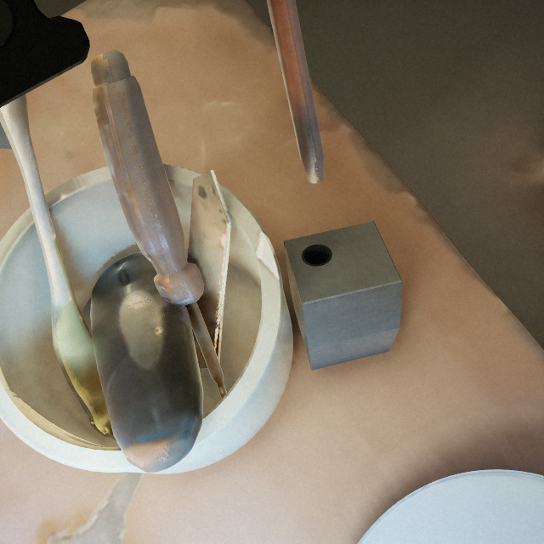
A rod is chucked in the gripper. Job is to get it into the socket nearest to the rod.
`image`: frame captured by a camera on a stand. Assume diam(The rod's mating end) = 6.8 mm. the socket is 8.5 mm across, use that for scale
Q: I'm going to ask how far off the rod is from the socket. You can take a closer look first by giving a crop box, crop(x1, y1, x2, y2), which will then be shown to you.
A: crop(200, 50, 460, 310)
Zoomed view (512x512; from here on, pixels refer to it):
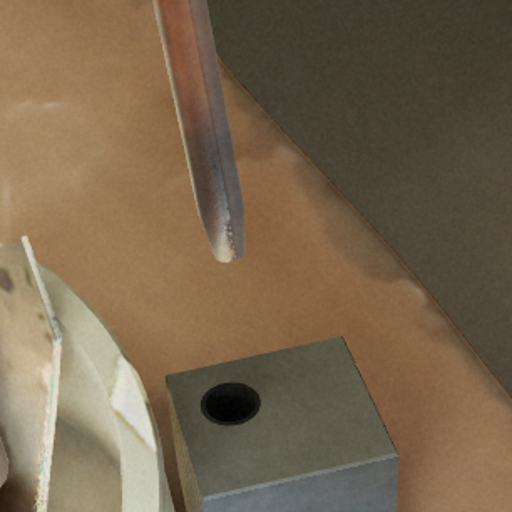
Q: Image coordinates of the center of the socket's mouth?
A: x=230, y=403
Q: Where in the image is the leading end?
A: x=230, y=253
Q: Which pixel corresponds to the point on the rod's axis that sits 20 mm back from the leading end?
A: x=206, y=134
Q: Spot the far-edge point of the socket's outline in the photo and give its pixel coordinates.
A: x=229, y=386
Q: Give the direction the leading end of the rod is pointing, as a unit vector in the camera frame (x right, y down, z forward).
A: [0.21, 0.75, 0.63]
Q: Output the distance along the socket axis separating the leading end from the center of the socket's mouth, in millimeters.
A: 32
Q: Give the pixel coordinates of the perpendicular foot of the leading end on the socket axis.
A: x=217, y=258
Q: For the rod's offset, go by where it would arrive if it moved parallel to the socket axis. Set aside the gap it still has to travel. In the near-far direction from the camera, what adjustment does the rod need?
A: Move it nearer the camera.
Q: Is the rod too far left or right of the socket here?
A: right
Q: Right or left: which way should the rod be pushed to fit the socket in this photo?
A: It should be pushed to the left.
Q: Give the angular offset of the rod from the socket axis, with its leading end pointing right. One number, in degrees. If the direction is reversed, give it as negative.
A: 6
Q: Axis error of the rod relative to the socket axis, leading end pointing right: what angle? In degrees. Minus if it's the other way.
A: 6
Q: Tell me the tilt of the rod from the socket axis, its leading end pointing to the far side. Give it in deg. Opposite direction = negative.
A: -7
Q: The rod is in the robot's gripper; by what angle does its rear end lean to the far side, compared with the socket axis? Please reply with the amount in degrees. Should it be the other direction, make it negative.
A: 7
